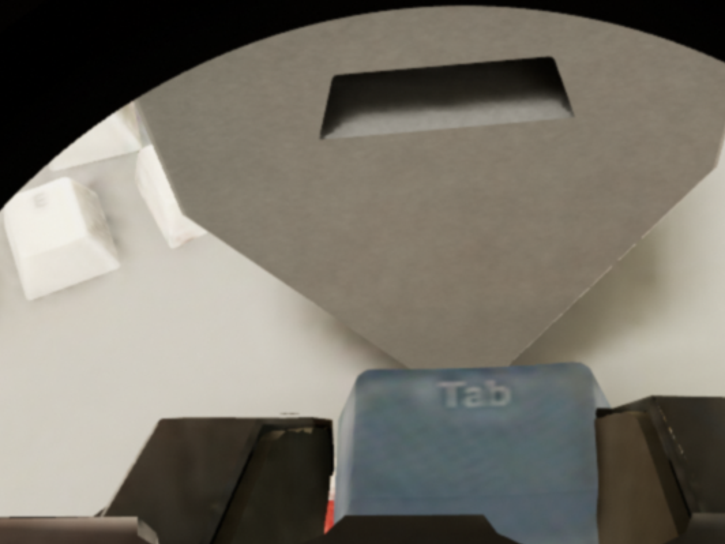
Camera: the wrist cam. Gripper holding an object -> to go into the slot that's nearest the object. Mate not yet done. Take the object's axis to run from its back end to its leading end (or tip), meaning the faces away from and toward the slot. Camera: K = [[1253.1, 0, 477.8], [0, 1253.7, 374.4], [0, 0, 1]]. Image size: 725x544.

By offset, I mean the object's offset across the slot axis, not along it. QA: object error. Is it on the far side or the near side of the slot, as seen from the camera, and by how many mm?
Near side, 2.2 mm
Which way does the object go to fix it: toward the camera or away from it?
Away from the camera, 2.2 mm.
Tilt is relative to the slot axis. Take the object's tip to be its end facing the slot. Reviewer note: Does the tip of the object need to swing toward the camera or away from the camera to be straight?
The tip needs to swing 10° toward the camera.
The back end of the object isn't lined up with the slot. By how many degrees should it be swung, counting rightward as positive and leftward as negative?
+3°
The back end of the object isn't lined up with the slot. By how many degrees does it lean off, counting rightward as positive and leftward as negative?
-3°
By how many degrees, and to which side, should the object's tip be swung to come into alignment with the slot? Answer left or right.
3 degrees, left
